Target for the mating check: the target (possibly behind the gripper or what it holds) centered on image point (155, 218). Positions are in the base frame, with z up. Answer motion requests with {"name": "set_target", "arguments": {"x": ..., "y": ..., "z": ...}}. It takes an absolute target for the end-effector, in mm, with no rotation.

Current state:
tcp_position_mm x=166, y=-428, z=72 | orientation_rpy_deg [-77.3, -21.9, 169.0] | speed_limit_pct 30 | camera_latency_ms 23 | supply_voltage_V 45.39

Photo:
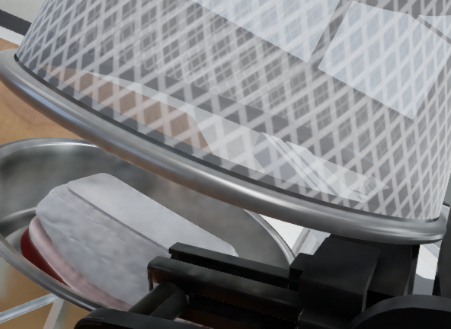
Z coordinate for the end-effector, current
72 mm
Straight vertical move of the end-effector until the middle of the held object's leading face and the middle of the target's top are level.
{"name": "set_target", "arguments": {"x": 166, "y": -428, "z": 40}}
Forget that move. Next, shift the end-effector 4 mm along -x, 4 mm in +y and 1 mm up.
{"name": "set_target", "arguments": {"x": 162, "y": -424, "z": 73}}
